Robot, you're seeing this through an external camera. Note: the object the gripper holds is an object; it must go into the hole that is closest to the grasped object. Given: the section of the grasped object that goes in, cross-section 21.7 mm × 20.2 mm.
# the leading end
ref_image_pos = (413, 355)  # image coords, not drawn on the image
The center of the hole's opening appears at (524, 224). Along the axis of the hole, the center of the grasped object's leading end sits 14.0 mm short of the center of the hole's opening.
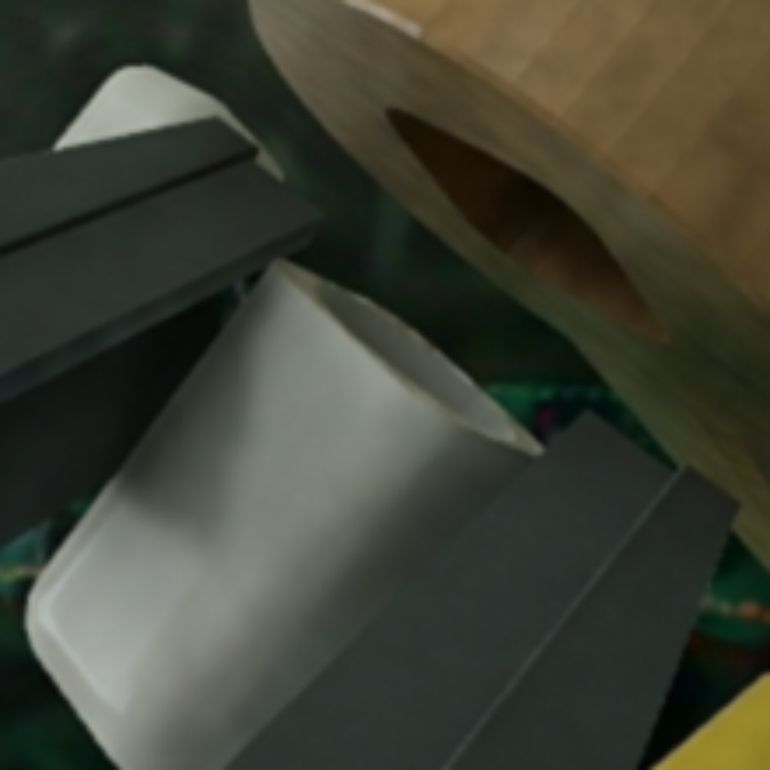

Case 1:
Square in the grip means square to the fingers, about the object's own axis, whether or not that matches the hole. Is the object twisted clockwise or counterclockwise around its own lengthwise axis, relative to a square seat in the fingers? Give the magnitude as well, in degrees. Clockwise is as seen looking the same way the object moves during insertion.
Counterclockwise, 22°

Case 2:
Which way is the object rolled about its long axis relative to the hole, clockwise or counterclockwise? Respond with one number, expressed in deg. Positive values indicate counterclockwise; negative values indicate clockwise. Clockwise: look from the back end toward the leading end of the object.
-7

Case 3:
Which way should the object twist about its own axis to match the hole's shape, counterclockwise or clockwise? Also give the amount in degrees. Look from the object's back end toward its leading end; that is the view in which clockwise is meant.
Counterclockwise, 7°

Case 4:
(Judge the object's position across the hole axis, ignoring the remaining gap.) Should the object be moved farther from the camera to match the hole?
Yes

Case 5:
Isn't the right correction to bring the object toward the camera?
No

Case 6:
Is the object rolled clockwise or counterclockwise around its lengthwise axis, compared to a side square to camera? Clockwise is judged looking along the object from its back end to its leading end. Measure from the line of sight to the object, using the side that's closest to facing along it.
Counterclockwise

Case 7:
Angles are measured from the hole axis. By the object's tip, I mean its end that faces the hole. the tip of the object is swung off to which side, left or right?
left

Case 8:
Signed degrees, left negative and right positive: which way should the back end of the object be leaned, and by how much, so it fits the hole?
-3°

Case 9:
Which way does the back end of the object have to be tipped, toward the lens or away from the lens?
Toward the lens

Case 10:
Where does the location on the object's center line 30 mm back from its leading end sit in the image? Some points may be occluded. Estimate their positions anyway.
(179, 673)

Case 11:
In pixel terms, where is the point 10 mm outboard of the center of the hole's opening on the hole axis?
(443, 323)

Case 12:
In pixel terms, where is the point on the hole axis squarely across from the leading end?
(411, 364)

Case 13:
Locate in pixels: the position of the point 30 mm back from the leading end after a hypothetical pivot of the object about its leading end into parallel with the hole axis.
(150, 680)
